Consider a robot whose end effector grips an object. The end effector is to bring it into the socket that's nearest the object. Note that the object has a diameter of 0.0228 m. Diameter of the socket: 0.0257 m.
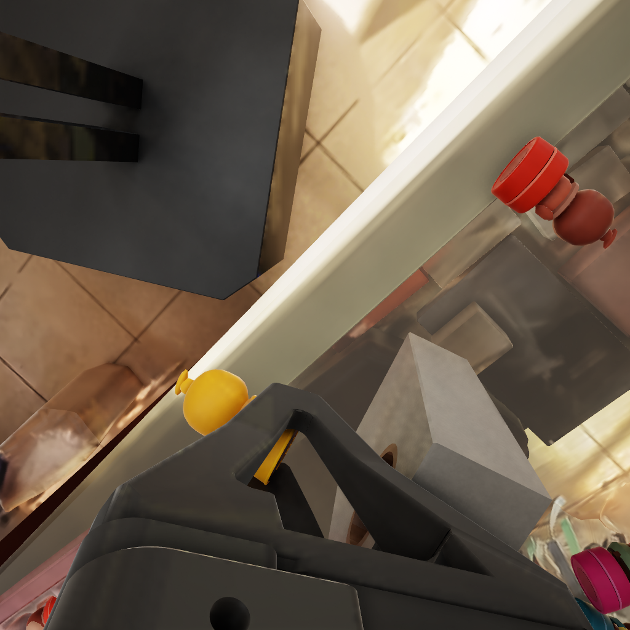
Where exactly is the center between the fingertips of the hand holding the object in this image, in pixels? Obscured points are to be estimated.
(279, 428)
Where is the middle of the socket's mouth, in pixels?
(371, 497)
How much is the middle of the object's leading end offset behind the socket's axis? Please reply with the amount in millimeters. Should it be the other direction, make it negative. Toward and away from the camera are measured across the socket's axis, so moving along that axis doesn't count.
+1.7
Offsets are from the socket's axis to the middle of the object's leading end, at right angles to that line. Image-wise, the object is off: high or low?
High
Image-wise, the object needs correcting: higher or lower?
Lower
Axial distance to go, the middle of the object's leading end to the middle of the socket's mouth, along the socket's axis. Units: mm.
25.3 mm
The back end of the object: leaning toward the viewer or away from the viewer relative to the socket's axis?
away
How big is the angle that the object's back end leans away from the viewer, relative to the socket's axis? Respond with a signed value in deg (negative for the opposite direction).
+4
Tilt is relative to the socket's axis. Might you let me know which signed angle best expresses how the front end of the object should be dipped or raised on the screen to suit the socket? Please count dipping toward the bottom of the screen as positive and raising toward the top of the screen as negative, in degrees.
-4°
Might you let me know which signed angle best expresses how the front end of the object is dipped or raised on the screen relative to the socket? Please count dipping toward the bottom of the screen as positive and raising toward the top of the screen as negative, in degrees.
+4°
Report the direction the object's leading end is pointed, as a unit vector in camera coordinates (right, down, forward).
[0.87, 0.48, -0.13]
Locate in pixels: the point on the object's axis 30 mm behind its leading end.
(195, 390)
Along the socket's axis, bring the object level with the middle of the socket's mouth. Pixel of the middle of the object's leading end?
(372, 488)
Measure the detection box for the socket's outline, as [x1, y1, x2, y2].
[349, 451, 393, 546]
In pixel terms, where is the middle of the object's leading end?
(288, 446)
